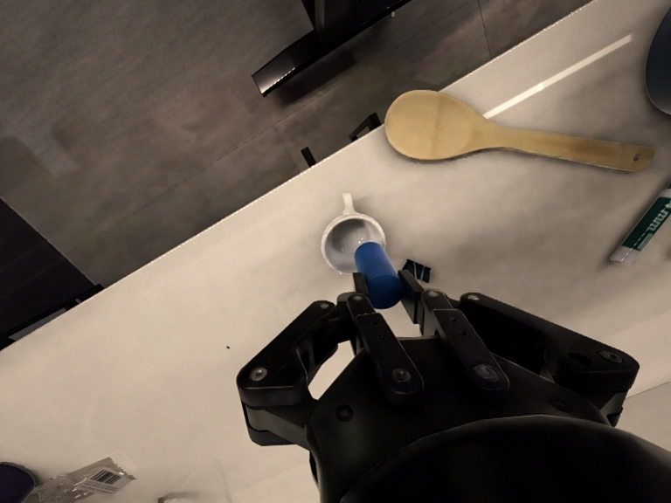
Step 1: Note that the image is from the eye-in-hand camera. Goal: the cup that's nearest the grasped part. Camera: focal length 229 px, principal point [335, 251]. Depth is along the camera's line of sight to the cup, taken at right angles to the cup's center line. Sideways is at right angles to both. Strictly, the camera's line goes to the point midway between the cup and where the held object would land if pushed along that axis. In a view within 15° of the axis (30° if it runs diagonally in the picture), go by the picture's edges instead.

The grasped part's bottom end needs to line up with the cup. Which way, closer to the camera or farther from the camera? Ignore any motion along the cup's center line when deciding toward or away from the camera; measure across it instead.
closer
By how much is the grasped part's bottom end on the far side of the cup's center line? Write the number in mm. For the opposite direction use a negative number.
+11.2
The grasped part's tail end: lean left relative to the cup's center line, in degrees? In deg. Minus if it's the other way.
+4
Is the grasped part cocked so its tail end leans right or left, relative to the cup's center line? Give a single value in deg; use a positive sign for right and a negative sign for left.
-4
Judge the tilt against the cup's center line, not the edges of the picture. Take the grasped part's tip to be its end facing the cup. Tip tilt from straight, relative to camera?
2° toward the camera.
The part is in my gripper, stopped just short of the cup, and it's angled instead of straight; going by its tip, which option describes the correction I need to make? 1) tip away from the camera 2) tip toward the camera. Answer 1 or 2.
1
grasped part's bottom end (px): [369, 256]
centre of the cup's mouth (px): [354, 247]
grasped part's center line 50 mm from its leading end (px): [380, 284]
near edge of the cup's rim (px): [341, 222]
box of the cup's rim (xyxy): [325, 218, 383, 274]
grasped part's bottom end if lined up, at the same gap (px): [355, 250]
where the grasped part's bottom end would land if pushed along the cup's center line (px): [368, 253]
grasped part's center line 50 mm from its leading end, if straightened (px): [383, 281]
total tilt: 4 deg
